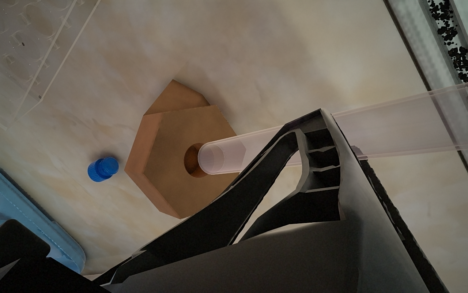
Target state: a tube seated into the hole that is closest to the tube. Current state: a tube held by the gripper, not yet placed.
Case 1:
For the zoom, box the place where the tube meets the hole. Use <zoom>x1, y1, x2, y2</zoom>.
<zoom>160, 100, 280, 220</zoom>
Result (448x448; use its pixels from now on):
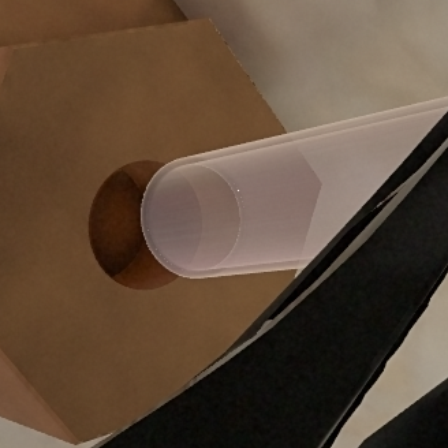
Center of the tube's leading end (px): [194, 217]
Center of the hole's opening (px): [146, 225]
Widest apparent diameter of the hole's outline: 130 px
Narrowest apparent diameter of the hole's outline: 113 px
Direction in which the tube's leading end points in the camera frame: [-0.55, 0.11, 0.83]
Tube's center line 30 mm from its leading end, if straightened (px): [340, 226]
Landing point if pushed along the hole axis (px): [182, 216]
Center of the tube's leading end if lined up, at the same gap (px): [158, 226]
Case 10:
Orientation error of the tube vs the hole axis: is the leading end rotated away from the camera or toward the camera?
Away
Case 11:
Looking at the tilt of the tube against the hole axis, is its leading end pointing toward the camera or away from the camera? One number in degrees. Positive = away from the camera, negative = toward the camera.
2
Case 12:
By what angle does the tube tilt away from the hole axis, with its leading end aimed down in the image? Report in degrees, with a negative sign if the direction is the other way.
7
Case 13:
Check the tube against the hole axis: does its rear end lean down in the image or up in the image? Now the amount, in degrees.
Up, 7 degrees
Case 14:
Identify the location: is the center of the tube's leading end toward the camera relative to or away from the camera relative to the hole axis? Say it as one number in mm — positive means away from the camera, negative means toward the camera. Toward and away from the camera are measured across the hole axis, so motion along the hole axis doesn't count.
5.1
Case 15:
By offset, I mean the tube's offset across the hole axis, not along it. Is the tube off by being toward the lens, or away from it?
Away from the lens, 5.1 mm.
